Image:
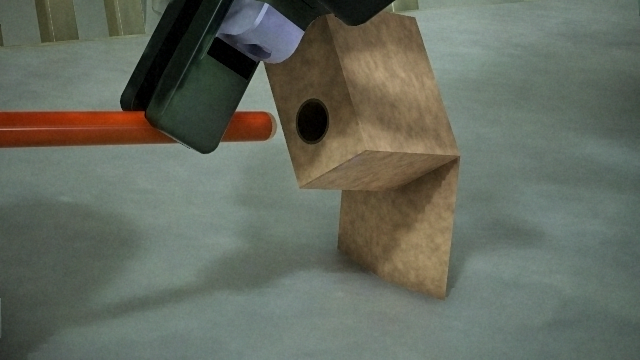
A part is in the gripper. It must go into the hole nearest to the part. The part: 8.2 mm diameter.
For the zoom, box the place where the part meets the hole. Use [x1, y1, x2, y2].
[190, 60, 330, 200]
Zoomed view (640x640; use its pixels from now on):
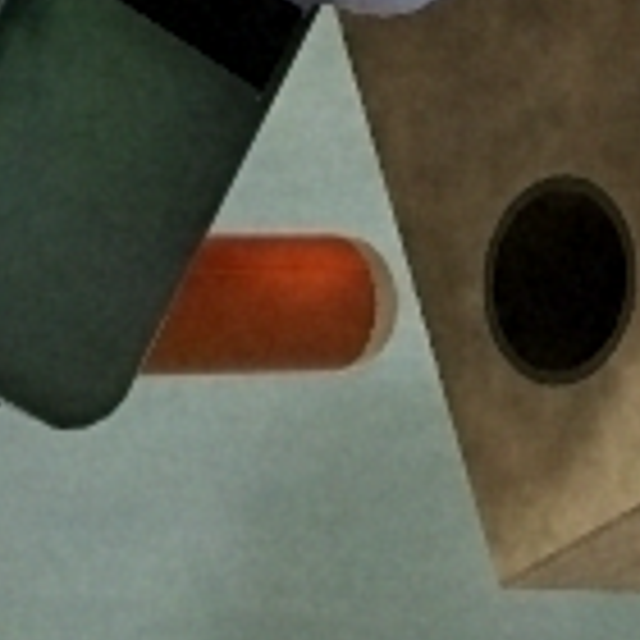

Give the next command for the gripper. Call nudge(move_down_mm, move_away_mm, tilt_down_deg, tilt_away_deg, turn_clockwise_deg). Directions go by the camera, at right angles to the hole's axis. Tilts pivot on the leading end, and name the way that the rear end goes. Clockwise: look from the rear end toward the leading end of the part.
nudge(-2.3, -0.3, -4, -1, 0)
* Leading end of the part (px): [360, 302]
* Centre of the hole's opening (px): [558, 280]
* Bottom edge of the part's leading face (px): [358, 370]
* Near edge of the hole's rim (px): [626, 285]
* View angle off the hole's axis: 43.4°
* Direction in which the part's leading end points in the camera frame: [0.70, -0.04, 0.71]
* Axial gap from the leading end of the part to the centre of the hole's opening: 16.7 mm
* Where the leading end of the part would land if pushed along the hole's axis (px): [552, 317]
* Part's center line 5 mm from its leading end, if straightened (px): [300, 298]
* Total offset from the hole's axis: 2.3 mm
